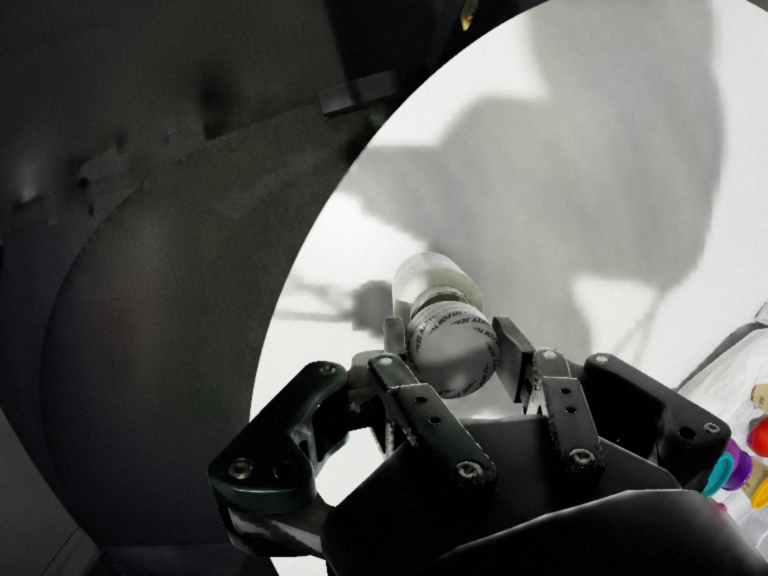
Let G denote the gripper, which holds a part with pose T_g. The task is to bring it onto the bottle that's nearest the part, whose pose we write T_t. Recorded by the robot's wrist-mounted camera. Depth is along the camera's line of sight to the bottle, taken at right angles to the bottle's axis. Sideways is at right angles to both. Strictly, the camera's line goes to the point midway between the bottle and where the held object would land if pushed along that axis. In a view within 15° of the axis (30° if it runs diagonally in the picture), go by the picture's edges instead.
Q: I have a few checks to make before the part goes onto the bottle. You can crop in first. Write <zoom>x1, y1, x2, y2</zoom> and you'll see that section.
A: <zoom>380, 240, 540, 400</zoom>
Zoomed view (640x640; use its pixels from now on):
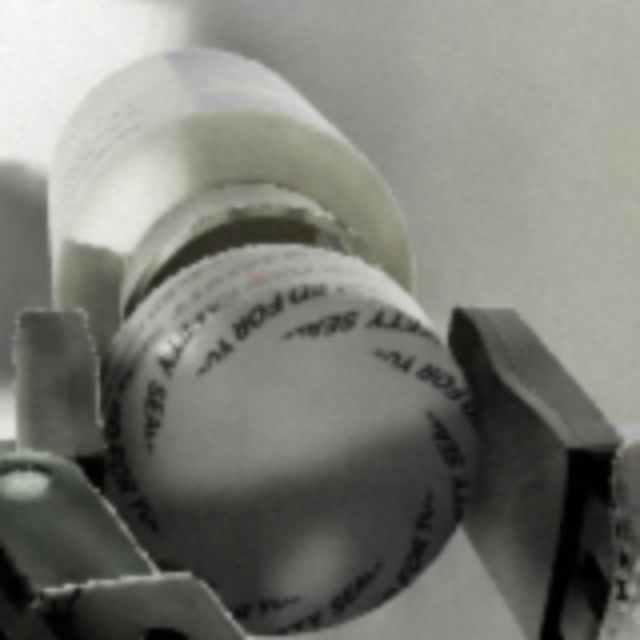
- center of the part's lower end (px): (264, 402)
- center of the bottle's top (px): (262, 345)
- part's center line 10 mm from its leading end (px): (280, 441)
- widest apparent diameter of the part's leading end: 334 px
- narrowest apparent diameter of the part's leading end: 298 px
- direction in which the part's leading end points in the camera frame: [-0.02, -0.29, 0.96]
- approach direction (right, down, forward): [0.00, -0.22, 0.97]
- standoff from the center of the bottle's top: 6.6 mm
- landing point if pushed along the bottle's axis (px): (256, 382)
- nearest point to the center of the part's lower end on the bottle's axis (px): (270, 364)
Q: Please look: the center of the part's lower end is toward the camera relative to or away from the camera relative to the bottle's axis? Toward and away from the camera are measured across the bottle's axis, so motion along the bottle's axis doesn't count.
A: away
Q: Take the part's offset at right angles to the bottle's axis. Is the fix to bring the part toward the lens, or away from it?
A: Toward the lens, 3.8 mm.
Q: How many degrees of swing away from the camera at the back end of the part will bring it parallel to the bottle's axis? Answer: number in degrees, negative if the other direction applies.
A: -4
